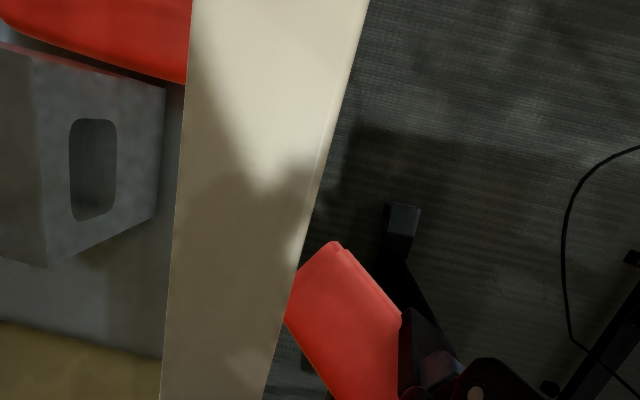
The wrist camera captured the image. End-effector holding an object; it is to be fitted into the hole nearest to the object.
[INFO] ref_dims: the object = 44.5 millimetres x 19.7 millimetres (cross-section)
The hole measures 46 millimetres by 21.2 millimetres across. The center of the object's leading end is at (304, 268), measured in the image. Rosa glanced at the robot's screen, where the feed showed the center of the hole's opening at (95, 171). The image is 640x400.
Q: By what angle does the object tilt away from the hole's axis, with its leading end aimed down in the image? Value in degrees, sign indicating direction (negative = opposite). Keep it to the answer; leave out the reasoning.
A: -34
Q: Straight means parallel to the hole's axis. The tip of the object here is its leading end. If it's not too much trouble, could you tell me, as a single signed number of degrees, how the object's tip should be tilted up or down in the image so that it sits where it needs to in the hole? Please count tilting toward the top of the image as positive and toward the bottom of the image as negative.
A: -34°
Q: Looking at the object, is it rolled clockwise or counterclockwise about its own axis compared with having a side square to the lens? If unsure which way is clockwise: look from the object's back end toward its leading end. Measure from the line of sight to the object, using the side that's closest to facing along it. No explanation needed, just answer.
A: counterclockwise
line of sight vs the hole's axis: 48°
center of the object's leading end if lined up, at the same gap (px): (315, 236)
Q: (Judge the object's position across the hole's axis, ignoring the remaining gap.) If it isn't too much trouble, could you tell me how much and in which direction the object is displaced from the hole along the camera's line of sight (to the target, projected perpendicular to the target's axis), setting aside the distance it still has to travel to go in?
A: 13.9 mm away from the camera
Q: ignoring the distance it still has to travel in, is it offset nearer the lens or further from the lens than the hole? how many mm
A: further from the lens, 13.9 mm
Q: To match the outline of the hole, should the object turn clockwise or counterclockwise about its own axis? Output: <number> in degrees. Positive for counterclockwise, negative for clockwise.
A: 14
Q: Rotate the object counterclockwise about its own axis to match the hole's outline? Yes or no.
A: yes
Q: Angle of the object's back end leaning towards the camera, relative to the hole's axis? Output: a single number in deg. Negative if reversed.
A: 20
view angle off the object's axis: 78°
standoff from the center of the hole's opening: 102.4 mm
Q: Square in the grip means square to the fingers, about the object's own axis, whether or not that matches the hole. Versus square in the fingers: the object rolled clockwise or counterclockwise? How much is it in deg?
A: clockwise, 12°
